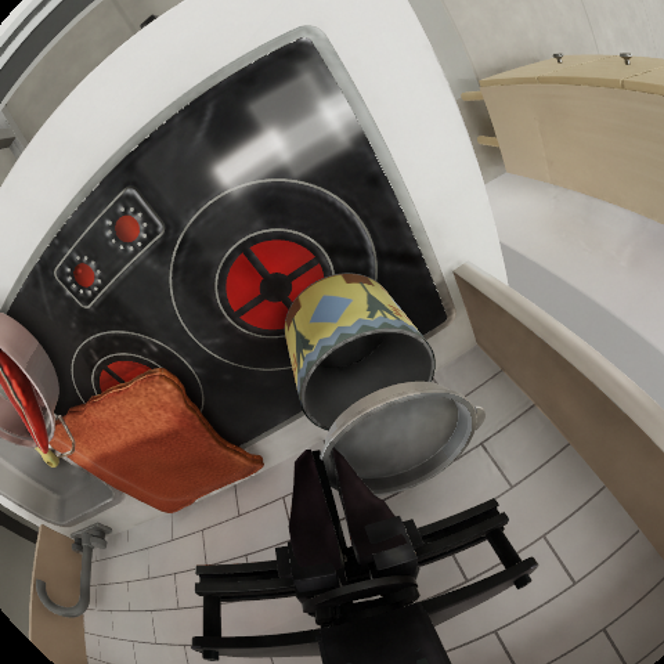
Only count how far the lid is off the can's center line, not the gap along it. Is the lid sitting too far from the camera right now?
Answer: Yes
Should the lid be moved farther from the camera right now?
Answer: No
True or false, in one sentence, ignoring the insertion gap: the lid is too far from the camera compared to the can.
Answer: True, it is too far from the camera.
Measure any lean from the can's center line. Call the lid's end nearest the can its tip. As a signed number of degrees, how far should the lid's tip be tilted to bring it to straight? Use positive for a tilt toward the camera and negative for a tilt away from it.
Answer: +5°
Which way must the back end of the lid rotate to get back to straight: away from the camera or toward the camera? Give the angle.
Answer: Away from the camera, 5°
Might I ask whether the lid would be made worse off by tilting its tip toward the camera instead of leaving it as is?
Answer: No
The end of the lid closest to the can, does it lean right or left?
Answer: It leans right.
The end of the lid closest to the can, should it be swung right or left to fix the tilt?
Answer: It should be swung left.
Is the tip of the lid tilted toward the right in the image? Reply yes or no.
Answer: yes
